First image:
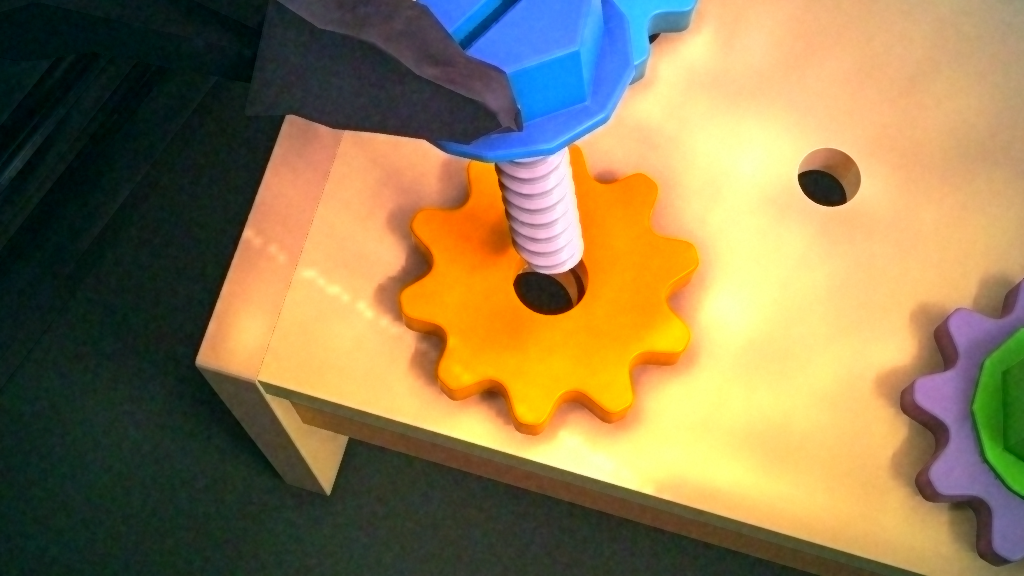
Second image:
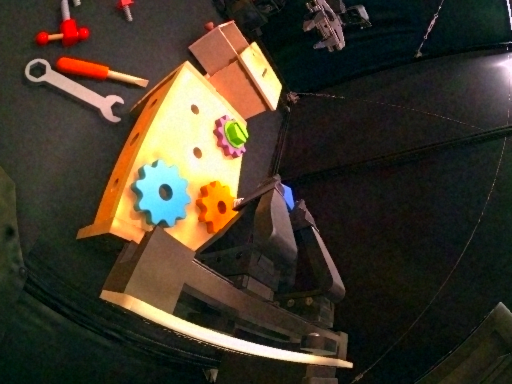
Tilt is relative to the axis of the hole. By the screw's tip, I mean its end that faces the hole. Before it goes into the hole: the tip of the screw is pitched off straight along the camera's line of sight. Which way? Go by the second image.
Away from the lens
